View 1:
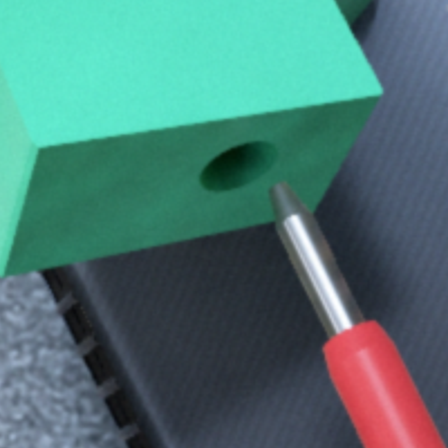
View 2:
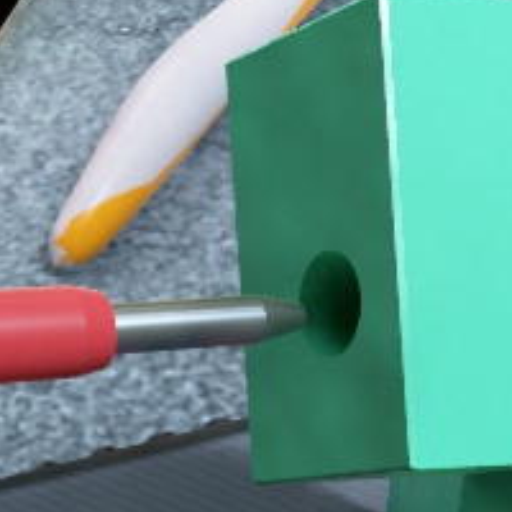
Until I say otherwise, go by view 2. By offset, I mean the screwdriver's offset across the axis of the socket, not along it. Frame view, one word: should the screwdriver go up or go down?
up
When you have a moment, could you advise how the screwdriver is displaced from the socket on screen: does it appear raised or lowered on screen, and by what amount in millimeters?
Lowered, 0.9 mm
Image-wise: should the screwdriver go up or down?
Up
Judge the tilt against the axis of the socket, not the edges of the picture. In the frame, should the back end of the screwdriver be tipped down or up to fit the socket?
up
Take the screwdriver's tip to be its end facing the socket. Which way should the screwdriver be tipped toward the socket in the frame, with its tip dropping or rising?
dropping
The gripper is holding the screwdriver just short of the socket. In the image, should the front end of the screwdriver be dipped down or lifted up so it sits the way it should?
down
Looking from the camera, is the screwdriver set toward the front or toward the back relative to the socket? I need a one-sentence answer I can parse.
It is set toward the front.
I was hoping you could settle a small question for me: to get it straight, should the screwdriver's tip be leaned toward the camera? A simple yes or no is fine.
No
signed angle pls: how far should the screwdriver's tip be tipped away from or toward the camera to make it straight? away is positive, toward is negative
+4°
